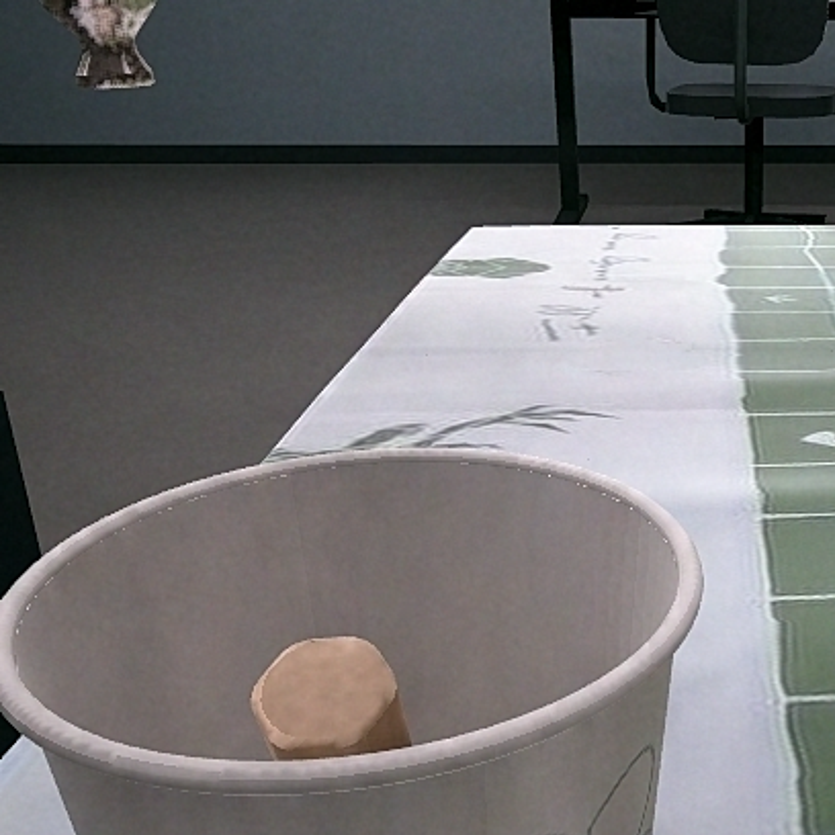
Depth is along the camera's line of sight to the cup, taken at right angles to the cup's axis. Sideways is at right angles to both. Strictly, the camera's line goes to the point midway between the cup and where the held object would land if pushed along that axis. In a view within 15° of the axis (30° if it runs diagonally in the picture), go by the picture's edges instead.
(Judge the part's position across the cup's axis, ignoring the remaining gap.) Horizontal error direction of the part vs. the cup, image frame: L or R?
L
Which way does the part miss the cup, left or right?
left
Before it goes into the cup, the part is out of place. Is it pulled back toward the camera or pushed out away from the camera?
Pushed out
